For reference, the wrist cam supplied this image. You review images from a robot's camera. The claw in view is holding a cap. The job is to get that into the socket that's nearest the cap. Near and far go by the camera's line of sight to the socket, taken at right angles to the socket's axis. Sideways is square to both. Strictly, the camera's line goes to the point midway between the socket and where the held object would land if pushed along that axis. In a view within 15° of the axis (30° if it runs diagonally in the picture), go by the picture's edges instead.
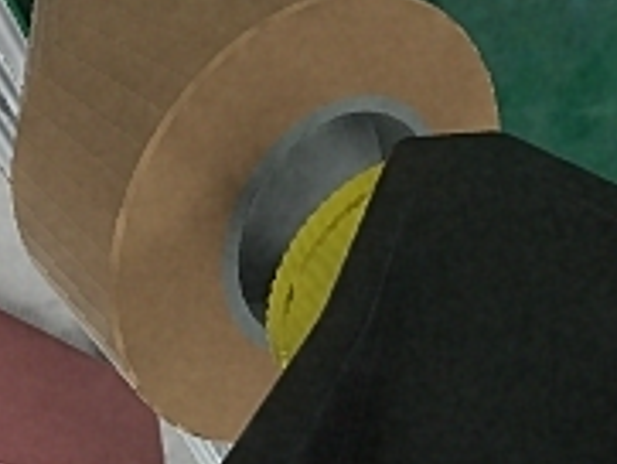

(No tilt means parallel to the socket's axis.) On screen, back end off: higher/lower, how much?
Lower, 7.1°

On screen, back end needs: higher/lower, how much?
Higher, 7.1°

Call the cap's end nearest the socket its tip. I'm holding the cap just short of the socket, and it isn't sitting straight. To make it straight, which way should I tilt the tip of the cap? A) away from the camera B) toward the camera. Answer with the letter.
B

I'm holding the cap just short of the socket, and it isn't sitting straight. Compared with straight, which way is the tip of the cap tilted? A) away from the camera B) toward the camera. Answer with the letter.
A

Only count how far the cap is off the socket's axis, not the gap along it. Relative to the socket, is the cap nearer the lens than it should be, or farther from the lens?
Nearer

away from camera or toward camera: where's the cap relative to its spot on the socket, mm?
toward camera, 8 mm
